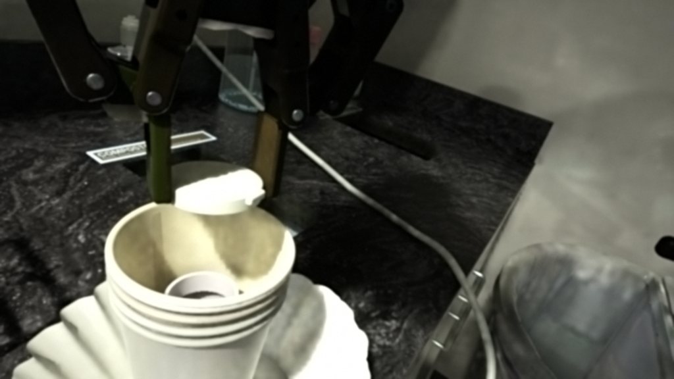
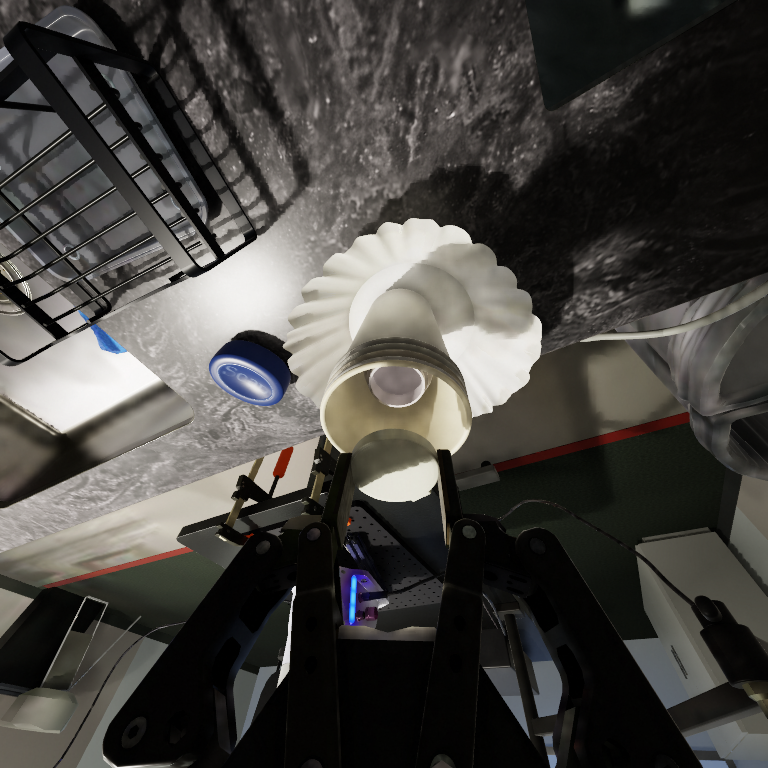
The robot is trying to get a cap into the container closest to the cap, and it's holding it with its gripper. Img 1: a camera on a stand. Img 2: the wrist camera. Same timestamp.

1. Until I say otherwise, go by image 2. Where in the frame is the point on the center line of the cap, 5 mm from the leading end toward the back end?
[394, 469]

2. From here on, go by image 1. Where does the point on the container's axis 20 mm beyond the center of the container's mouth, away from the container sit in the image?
[211, 205]

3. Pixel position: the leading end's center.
[213, 193]

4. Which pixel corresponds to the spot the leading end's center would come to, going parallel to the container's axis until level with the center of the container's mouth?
[208, 239]

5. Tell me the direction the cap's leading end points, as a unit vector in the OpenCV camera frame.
[-0.19, 0.91, 0.37]

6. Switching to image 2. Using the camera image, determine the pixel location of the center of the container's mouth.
[394, 424]

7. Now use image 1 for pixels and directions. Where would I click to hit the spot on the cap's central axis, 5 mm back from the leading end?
[214, 182]

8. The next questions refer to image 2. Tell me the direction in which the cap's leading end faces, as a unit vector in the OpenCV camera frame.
[0.05, -0.53, 0.85]

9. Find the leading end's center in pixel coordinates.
[394, 461]

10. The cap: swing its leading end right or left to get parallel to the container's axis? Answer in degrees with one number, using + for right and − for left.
0

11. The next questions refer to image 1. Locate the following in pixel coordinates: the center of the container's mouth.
[207, 240]

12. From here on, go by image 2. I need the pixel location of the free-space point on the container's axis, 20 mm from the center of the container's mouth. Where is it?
[393, 452]

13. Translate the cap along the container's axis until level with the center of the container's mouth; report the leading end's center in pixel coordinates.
[395, 424]

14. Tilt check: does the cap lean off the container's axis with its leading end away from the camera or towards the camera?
Away

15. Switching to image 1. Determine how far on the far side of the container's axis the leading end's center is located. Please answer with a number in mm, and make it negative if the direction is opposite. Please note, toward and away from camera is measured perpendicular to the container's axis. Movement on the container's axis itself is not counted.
0.4
